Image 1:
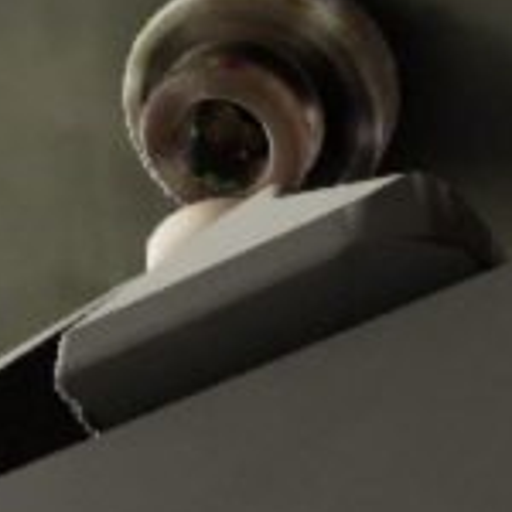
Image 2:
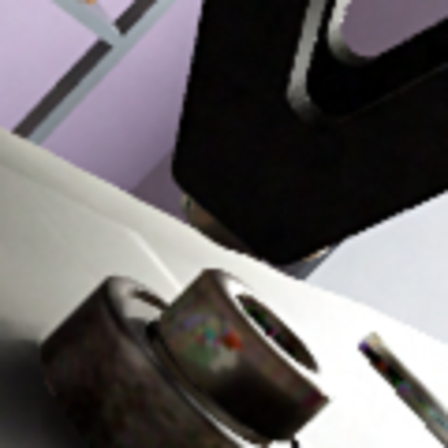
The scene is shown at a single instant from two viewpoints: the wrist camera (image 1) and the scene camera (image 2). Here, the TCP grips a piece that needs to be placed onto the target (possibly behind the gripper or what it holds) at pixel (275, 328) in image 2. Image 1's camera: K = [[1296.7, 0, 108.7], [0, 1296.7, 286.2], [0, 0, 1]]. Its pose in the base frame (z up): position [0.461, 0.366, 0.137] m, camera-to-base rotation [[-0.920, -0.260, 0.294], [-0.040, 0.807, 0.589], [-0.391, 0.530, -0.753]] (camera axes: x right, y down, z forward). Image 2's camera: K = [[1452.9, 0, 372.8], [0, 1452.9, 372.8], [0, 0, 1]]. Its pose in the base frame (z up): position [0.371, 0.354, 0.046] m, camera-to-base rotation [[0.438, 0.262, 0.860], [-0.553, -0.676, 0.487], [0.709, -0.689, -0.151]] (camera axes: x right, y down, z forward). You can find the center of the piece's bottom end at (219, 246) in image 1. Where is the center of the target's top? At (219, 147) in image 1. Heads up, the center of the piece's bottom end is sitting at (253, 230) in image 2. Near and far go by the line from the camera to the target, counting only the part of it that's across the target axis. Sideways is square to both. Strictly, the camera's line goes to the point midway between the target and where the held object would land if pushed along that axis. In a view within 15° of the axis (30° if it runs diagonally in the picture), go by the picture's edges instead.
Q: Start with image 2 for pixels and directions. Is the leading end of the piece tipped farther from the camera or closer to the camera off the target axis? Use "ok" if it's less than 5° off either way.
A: farther

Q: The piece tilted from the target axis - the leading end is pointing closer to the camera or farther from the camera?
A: farther

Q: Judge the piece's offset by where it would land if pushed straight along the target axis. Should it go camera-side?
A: Yes.

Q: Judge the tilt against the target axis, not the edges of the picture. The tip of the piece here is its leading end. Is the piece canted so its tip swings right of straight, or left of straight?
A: Right

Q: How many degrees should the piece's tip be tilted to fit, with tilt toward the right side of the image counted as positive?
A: -24°
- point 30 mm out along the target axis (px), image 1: (111, 296)
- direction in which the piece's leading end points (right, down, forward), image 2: [-0.31, 0.84, 0.43]
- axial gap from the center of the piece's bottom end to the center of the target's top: 5.2 mm
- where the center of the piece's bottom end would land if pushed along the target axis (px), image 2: (218, 264)
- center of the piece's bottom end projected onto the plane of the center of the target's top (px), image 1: (234, 222)

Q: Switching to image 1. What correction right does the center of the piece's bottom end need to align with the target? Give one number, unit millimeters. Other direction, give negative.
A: -6.0

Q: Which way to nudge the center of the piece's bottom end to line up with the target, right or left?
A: left
